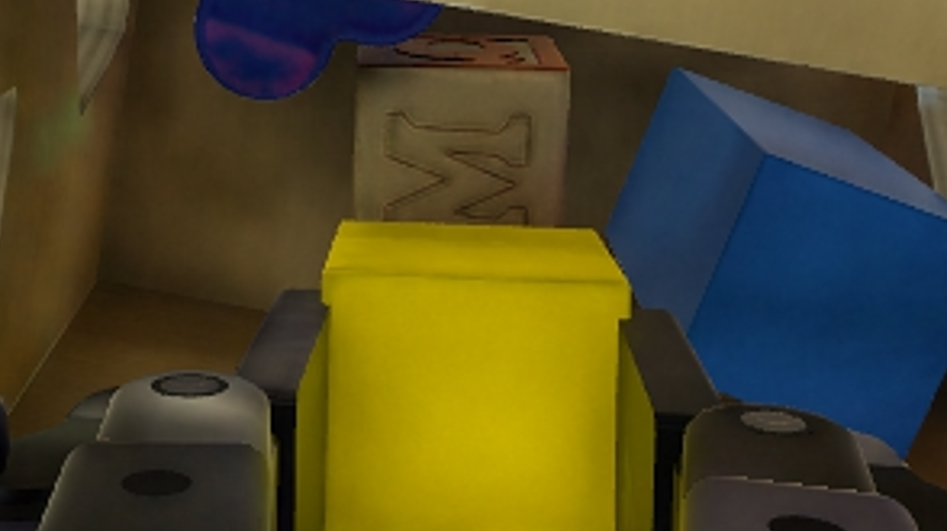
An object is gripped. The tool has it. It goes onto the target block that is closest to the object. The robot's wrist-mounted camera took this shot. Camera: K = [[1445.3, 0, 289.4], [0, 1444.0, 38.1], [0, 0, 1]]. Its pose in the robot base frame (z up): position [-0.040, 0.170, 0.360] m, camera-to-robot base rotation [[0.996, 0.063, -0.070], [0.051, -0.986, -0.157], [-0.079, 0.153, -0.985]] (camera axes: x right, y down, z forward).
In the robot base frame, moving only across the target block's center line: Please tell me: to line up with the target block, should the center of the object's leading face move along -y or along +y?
+y
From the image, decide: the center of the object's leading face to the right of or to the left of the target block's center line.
Left
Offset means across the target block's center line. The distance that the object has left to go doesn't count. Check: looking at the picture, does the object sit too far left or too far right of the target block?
Too far left
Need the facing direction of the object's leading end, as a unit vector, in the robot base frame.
[0.02, -0.11, -0.99]
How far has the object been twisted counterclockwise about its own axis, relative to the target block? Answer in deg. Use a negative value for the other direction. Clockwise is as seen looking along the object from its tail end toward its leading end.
0
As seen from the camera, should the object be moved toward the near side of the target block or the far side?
near
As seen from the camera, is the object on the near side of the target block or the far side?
far
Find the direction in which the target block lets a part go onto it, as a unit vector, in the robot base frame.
[0.00, 0.00, -1.00]
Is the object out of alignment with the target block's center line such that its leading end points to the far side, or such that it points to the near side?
Far side
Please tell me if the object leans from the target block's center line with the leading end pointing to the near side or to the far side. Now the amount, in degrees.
6° to the far side
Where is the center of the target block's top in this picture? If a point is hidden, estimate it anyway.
(459, 172)
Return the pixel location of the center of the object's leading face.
(463, 350)
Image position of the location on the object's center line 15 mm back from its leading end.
(466, 386)
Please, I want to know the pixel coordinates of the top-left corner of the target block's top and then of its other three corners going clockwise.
(354, 62), (571, 66), (563, 281), (351, 274)
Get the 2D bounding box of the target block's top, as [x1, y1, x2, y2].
[351, 62, 571, 281]
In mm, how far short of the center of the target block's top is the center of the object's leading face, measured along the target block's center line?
Unclear when looking along the axis: roughly 20 to 42 mm. A side view would settle it.
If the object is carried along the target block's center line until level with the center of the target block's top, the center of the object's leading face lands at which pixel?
(454, 260)
